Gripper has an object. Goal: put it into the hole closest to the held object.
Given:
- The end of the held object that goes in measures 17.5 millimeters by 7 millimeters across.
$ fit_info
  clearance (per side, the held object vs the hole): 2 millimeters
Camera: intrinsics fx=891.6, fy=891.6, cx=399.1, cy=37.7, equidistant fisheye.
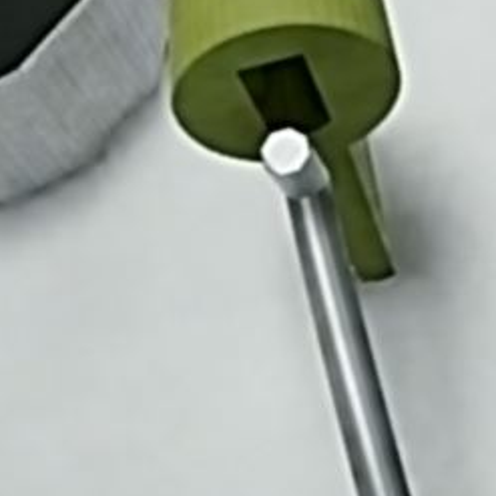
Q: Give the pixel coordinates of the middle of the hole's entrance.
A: (287, 100)
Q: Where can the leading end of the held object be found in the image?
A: (294, 152)
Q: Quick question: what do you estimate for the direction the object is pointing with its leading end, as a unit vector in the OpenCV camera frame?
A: [-0.25, -0.83, 0.50]
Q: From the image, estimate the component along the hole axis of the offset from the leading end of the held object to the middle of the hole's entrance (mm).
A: 12.0 mm
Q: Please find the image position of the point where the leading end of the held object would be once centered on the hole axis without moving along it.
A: (296, 162)
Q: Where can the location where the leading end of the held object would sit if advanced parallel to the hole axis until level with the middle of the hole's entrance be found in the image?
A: (285, 90)
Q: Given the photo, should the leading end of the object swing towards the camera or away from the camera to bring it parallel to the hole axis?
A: away
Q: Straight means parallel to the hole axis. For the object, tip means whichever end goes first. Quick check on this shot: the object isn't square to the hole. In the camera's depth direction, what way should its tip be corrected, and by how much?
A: Away from the camera, 9°
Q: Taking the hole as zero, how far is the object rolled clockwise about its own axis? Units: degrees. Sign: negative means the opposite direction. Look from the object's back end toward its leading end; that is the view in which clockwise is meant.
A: +1
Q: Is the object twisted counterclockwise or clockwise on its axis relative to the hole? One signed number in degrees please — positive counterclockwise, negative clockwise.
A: -1
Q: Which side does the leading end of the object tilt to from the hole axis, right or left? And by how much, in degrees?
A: left, 4°
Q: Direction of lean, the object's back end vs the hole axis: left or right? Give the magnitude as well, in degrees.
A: right, 4°
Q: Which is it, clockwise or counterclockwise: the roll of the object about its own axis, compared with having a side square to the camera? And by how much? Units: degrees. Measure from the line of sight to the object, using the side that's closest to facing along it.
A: counterclockwise, 8°
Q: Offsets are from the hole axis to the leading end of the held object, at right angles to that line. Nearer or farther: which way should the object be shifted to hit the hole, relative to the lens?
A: Farther
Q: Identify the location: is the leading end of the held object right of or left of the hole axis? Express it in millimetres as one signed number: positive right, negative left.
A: -0.1
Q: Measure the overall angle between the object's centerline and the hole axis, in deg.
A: 10°
